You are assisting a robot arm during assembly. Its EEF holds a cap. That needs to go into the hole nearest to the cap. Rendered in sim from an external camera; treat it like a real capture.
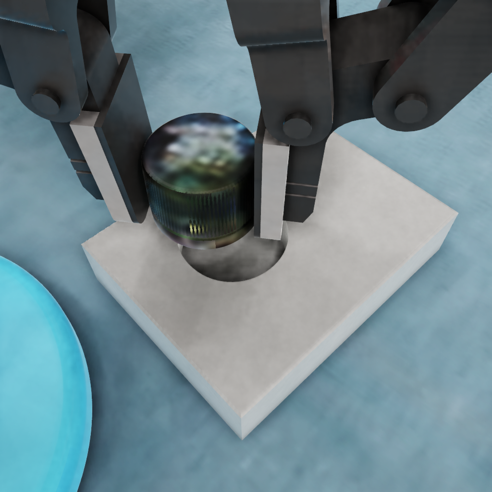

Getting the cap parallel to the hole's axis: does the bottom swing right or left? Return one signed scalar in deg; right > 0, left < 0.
0
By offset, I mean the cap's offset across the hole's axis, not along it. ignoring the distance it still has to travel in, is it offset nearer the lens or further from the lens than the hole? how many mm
further from the lens, 1.8 mm
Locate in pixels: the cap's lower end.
(206,206)
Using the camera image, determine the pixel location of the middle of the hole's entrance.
(232,232)
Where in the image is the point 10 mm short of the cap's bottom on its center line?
(203,180)
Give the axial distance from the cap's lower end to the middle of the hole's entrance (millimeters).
10.0
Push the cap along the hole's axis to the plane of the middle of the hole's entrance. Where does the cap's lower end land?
(208,228)
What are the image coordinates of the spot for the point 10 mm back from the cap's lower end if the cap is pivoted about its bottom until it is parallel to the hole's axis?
(203,181)
